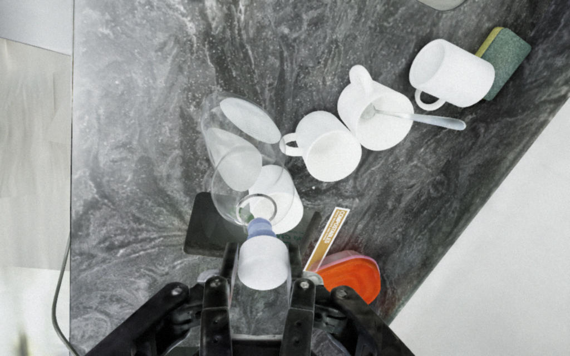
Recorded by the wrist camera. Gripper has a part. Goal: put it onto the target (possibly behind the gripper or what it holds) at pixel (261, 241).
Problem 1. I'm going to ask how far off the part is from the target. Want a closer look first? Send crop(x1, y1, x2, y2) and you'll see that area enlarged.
crop(220, 200, 320, 300)
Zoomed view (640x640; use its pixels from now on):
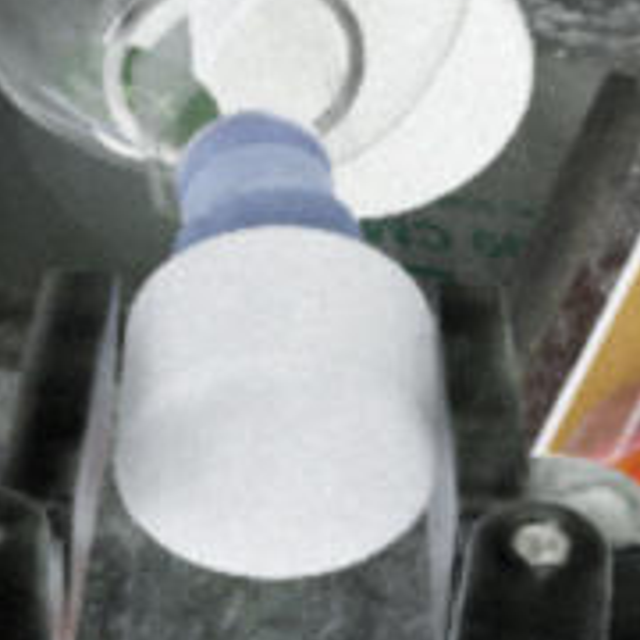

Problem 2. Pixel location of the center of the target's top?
(268, 262)

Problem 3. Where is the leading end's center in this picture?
(280, 340)

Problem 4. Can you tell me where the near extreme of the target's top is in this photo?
(257, 189)

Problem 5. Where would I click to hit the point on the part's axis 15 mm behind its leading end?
(277, 455)

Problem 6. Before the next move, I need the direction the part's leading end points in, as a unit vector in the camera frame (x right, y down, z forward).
[-0.04, -0.53, 0.85]

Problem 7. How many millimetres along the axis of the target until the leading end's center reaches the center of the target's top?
9.0 mm

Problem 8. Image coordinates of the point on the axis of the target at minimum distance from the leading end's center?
(278, 324)

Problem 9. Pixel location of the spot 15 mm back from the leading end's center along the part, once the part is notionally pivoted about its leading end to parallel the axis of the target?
(298, 453)

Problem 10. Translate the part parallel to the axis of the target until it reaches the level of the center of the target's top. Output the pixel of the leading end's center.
(271, 278)

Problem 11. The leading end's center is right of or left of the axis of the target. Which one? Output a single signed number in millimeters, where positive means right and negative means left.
0.0

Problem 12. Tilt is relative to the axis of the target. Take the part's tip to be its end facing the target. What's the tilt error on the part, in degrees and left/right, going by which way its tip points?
8° right

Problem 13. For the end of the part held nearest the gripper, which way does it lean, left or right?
left

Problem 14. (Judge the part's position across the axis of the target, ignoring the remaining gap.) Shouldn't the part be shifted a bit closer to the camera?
Yes

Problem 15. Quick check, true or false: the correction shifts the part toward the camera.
True
